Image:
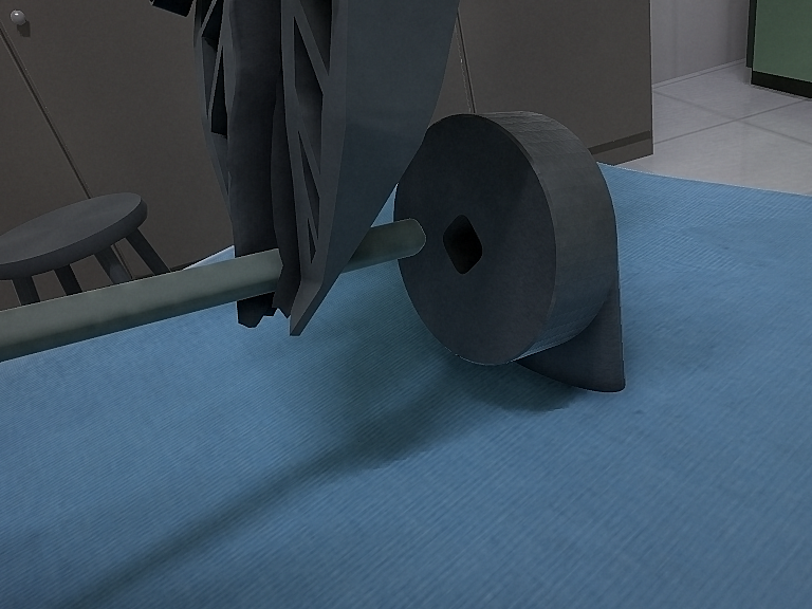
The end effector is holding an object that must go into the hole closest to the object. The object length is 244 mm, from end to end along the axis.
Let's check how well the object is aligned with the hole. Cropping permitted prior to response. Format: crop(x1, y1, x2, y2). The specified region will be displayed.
crop(320, 140, 530, 350)
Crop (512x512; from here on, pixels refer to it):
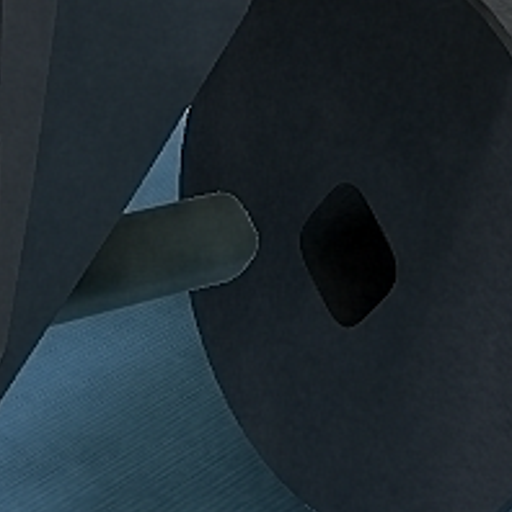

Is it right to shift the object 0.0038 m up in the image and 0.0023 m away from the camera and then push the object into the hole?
No. That move goes the wrong way. Tilt the object's tail end 3.0 degrees up in the image, pivoting on its leading end. Move the object 0.0038 m down in the image and 0.0023 m away from the camera. Then guide it straight in.
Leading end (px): (237, 233)
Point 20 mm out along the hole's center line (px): (171, 290)
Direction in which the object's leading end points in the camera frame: [0.80, -0.25, 0.54]
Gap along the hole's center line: 0.0136 m
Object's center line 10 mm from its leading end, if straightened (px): (142, 250)
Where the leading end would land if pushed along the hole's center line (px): (354, 213)
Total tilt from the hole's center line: 3.1 degrees
